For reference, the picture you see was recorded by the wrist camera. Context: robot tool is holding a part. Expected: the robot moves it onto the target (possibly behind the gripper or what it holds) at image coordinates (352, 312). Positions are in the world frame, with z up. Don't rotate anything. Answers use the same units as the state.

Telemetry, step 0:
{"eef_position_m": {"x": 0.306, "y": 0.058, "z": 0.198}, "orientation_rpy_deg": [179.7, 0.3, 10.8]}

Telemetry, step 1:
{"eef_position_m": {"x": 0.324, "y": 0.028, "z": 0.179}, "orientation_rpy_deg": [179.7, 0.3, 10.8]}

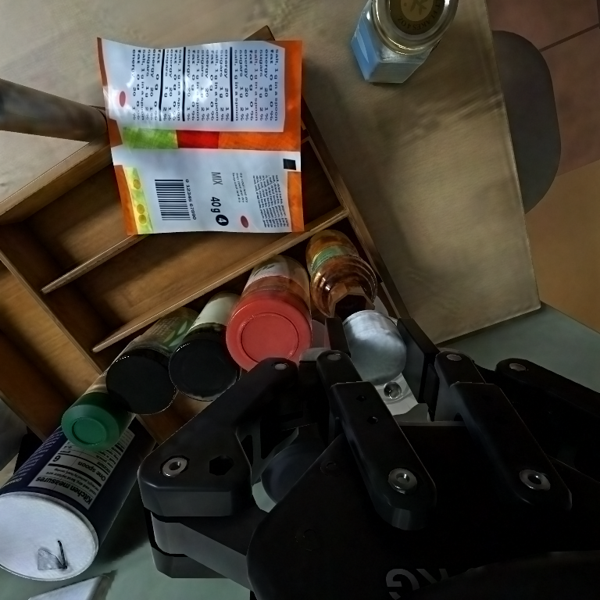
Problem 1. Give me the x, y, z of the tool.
{"x": 0.324, "y": 0.028, "z": 0.179}
